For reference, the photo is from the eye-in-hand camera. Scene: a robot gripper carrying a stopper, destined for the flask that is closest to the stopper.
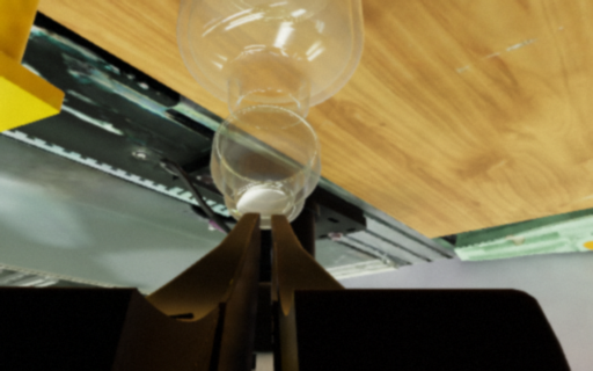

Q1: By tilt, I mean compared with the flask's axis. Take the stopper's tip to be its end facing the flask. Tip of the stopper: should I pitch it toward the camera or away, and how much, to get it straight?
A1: Toward, 22°
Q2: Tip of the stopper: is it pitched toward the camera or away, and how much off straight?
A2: Away, 22°
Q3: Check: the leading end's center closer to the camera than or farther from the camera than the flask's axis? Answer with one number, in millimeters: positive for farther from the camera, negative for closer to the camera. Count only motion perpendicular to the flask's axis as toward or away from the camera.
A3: 0.8
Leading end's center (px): (266, 147)
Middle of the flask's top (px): (268, 111)
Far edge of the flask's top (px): (267, 131)
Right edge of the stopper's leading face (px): (319, 150)
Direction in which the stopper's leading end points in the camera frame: [-0.02, -0.69, 0.72]
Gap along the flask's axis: 15.1 mm
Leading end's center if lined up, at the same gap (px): (267, 146)
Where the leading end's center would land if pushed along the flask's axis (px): (268, 112)
